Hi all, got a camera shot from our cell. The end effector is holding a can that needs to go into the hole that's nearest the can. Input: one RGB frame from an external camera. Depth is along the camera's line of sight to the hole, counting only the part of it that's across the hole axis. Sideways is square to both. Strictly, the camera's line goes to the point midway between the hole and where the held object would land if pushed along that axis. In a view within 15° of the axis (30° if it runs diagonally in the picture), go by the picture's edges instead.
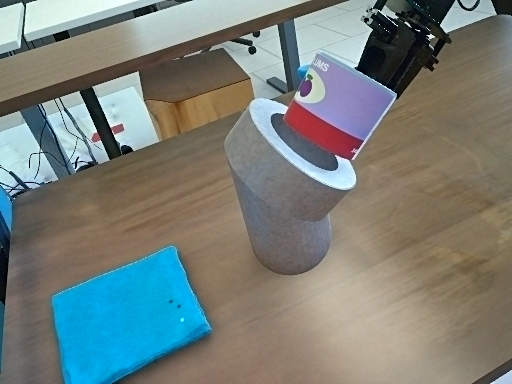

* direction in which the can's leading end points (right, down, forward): [-0.47, 0.82, 0.32]

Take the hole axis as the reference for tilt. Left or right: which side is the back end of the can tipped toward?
Left

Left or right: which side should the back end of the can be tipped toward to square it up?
Right
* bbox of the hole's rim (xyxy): [270, 113, 338, 170]

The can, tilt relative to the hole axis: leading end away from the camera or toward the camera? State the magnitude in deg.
9.0 deg toward
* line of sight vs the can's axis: 81.4 deg
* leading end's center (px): (318, 138)
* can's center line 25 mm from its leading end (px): (335, 109)
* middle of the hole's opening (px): (305, 141)
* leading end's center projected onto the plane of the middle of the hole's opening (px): (311, 146)
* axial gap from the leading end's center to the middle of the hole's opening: 8.3 mm
